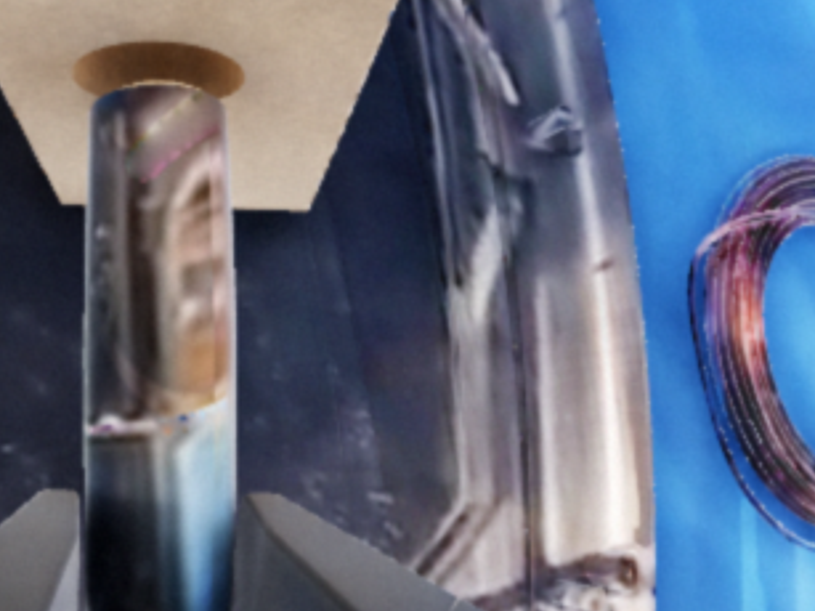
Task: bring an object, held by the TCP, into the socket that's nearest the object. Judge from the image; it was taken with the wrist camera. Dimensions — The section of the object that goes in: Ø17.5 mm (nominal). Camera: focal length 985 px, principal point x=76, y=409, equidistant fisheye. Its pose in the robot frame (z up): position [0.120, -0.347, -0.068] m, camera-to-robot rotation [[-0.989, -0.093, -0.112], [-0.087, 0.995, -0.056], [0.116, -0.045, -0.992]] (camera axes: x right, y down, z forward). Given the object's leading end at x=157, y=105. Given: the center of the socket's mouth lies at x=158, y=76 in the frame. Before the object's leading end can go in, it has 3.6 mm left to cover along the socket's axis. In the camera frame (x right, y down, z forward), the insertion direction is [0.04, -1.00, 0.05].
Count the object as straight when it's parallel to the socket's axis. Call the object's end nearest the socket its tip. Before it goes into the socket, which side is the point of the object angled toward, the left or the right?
It's angled toward the left.
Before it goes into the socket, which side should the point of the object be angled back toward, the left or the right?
It should be angled back toward the right.
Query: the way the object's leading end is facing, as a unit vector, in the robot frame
[0.06, -0.99, -0.11]
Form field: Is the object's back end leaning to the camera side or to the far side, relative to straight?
The back end leans 6° to the camera side.
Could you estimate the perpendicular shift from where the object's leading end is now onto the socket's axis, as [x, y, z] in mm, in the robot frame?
[0.1, 0.0, 0.6]
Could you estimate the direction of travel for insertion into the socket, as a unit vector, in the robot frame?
[0.05, -1.00, 0.00]
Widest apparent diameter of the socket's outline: 174 px
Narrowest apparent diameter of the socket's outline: 65 px
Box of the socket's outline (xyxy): [71, 41, 245, 107]
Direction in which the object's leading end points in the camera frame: [0.01, -0.99, 0.16]
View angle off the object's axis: 63 degrees
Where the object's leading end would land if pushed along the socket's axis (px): x=158, y=78
